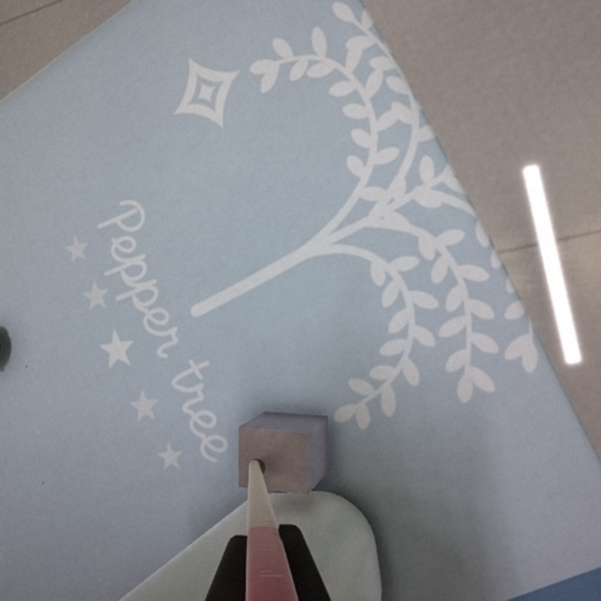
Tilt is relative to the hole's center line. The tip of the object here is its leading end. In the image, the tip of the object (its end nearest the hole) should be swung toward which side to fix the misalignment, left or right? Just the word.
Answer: right

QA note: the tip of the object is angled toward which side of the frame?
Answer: Left

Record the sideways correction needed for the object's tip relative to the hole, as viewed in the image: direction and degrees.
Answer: Right, 21°

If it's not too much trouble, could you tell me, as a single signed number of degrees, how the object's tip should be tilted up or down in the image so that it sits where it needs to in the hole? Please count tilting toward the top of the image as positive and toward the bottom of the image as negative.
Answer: +12°

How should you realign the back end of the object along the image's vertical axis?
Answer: Tilt it down

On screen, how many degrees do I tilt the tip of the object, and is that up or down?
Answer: 12°, up

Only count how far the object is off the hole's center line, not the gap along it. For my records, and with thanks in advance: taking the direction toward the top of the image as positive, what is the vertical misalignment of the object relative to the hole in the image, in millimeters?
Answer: +1.9 mm
